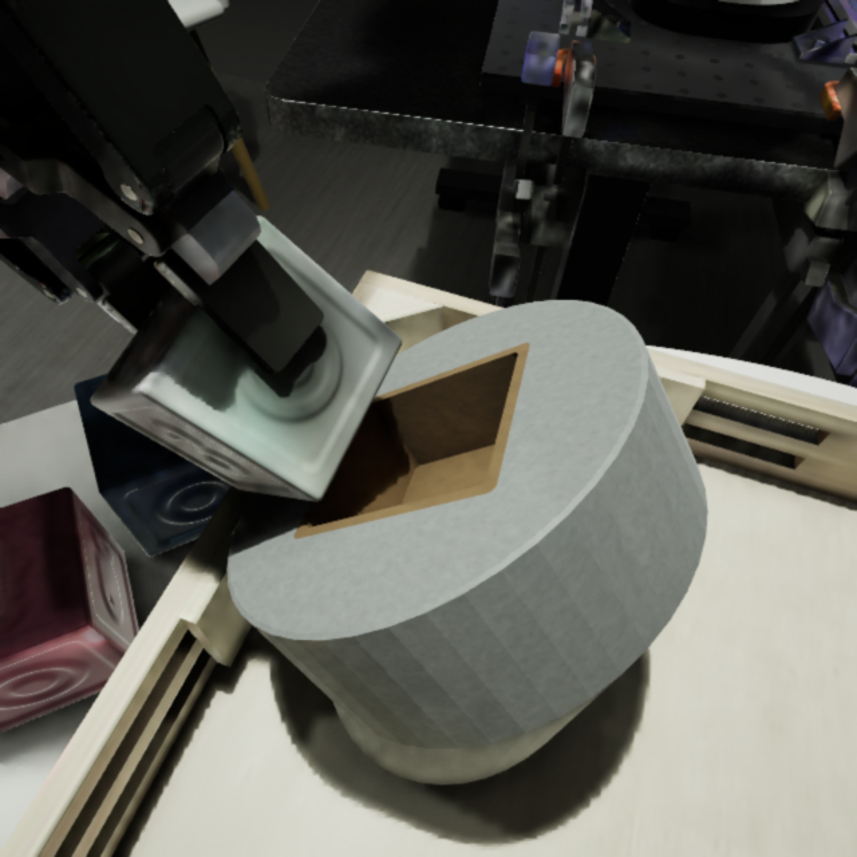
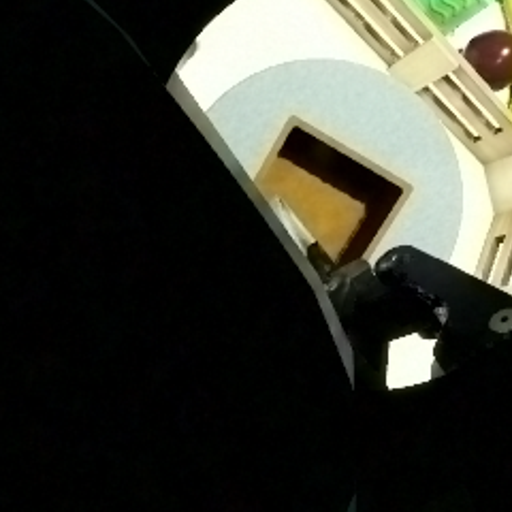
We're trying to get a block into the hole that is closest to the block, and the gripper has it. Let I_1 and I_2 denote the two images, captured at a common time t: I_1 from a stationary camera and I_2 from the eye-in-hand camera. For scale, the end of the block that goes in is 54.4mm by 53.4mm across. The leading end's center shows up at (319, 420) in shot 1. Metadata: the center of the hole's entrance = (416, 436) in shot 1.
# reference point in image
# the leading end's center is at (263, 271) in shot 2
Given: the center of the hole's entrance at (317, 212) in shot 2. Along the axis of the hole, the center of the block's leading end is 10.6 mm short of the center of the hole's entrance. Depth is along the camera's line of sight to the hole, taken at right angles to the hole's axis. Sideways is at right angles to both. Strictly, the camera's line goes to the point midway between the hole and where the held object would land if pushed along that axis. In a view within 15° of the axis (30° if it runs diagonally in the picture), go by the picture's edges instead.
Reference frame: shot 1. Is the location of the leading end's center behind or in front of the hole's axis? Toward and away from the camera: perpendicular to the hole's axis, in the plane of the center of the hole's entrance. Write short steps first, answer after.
Shot 1: leading end at (319, 420), hole at (416, 436)
Shot 2: leading end at (263, 271), hole at (317, 212)
Let g be the gap along the axis, d the offset away from shot 1's camera, and s the offset to the right in shot 1
s ≈ -20.2 mm
In shot 1 it looks 21.4 mm out along the axis: 0.89 g + 0.46 d + 0.03 s = 21.4
In shot 2 it looks -31.9 mm across the axis (right is positive): -0.96 d + 0.27 s = -31.9
Solving: g = 10.5 mm, d = 27.5 mm
Final answer: Behind
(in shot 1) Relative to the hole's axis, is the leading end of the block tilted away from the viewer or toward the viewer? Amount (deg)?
Away, 5°
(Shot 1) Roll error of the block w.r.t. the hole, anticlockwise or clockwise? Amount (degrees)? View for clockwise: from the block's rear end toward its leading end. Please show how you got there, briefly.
Across its leading end, its midline runs from (277, 497) to (357, 349)
Matched to the hole, that would run from (298, 492) to (336, 359)
So it's rolled about 24° clockwise
Final answer: Clockwise, 24°
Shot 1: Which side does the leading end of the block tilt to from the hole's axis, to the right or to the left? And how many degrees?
Right, 15°
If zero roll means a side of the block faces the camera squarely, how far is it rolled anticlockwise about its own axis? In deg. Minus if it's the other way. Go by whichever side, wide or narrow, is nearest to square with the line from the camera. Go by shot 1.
+18
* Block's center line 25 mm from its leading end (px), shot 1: (254, 374)
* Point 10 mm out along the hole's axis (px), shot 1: (398, 409)
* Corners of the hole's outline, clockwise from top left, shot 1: (370, 403), (518, 350), (484, 483), (305, 528)
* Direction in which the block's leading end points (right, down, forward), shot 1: [0.67, 0.53, 0.53]
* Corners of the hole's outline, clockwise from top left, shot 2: (294, 124), (404, 189), (338, 293), (231, 234)
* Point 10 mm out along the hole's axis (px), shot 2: (319, 216)
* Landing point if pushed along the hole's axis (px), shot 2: (263, 264)
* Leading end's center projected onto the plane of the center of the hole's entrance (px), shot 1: (338, 444)
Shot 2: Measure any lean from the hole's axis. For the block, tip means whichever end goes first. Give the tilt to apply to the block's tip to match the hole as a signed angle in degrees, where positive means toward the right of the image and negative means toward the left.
+7°
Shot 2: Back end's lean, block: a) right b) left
a
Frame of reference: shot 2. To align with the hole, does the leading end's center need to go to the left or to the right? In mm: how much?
Right, 24.1 mm
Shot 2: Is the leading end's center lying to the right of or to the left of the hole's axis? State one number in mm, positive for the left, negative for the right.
+24.1
